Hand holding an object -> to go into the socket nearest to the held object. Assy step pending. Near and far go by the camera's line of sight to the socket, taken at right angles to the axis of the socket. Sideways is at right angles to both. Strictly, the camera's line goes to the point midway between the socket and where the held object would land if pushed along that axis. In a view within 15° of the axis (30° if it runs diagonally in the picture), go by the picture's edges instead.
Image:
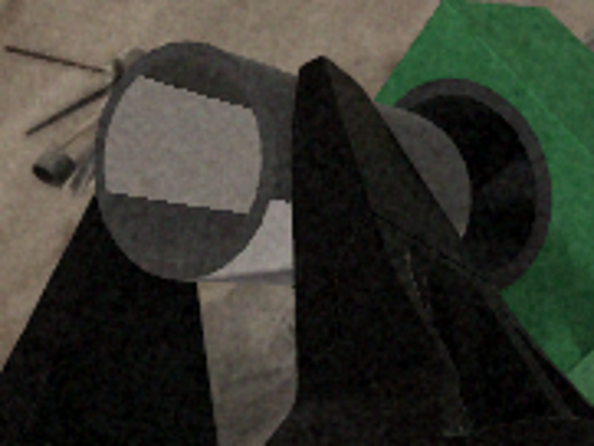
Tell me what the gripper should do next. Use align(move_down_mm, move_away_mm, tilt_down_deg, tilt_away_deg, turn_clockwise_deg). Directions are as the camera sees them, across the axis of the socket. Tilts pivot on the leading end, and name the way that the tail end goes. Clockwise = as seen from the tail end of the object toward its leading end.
align(0.1, -2.0, 8, 13, 0)
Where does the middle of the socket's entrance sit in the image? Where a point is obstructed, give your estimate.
[453, 188]
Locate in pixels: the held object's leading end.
[388, 197]
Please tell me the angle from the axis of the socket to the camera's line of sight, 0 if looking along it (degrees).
38
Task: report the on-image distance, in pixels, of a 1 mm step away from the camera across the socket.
4.0
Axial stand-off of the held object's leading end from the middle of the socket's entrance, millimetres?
17.2 mm
